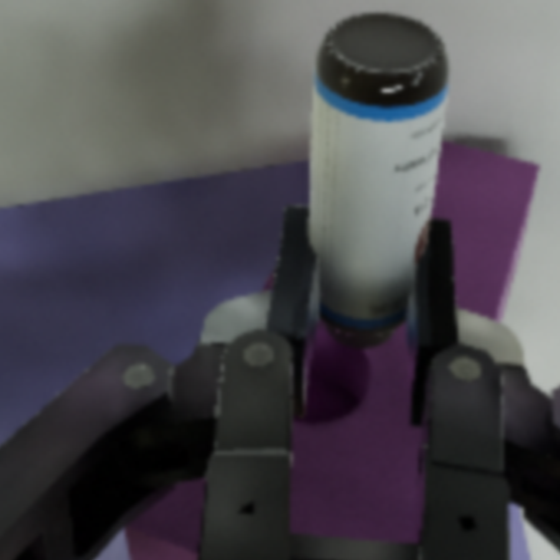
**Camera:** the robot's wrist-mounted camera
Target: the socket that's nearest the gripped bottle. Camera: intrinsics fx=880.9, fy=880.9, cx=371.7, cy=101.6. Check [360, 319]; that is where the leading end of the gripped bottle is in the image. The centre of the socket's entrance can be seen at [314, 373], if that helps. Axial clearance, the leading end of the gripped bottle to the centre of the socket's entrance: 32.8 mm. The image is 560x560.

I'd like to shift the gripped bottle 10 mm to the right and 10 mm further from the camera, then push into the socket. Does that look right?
Not yet. That move goes the wrong way. Move the gripped bottle 10 mm to the left and 10 mm further from the camera. Then slide it straight in.
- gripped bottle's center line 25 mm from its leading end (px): [367, 236]
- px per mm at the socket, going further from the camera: 3.4
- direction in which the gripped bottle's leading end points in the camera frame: [-0.07, 0.81, 0.58]
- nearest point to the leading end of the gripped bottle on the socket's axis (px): [317, 282]
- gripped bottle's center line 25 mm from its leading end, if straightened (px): [366, 236]
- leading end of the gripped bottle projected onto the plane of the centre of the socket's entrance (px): [354, 409]
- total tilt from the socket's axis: 1°
